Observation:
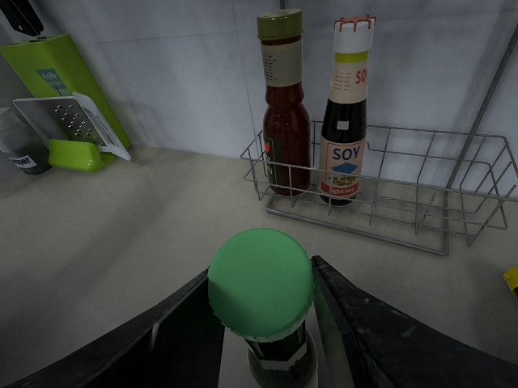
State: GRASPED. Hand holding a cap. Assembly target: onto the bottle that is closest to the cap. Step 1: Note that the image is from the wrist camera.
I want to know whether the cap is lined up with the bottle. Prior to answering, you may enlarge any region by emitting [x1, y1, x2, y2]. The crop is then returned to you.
[210, 190, 400, 380]
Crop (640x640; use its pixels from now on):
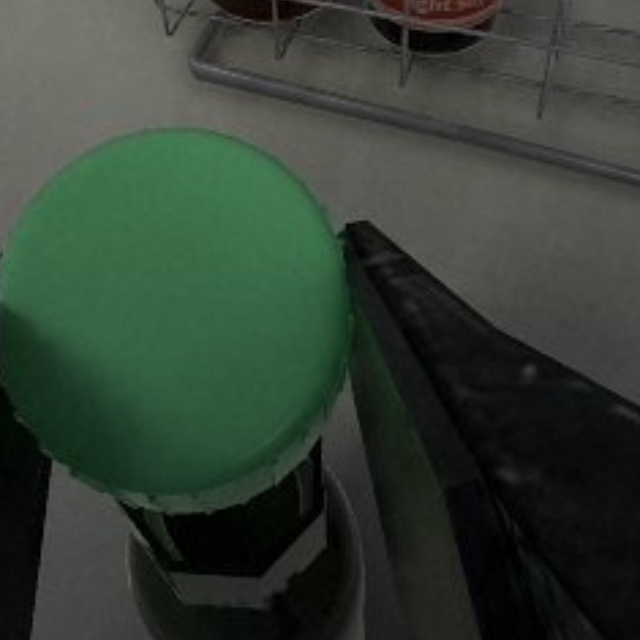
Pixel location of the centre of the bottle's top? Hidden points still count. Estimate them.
(220,457)
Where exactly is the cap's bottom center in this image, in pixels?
(184,331)
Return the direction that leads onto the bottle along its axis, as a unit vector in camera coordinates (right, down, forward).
[0.14, 0.73, 0.66]
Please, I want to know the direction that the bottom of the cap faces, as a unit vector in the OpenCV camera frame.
[0.13, 0.56, 0.82]
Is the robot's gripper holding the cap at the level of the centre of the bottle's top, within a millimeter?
no
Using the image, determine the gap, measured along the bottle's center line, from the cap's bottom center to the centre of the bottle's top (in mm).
36.9 mm
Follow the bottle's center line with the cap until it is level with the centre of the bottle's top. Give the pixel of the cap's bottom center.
(217,457)
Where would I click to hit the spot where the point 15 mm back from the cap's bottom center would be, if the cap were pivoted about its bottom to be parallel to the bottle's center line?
(166,261)
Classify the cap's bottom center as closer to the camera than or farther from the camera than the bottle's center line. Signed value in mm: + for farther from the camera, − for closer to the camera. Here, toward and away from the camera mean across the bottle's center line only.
0.2
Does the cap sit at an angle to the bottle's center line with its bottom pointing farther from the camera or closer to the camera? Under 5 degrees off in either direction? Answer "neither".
farther
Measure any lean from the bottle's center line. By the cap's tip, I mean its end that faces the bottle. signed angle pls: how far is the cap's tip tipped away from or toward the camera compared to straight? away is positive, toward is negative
+13°
